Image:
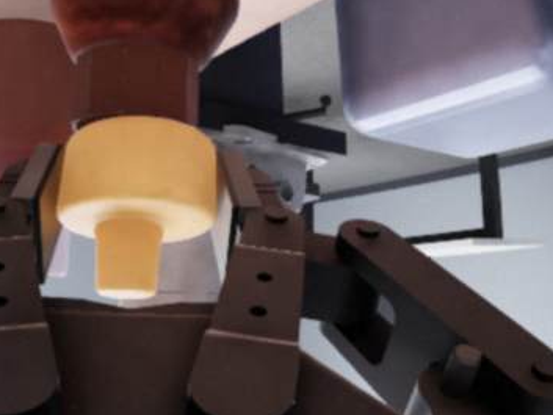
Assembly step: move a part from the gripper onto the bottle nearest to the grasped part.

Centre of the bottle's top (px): [133, 130]
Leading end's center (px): [141, 148]
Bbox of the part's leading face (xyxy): [67, 113, 215, 176]
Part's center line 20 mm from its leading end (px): [138, 219]
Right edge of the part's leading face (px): [214, 151]
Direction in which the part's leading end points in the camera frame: [0.01, -0.89, 0.46]
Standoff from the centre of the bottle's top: 6 mm
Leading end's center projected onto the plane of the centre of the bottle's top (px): [141, 128]
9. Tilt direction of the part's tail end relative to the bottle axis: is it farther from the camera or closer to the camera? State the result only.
Closer
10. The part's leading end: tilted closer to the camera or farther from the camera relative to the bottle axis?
Farther
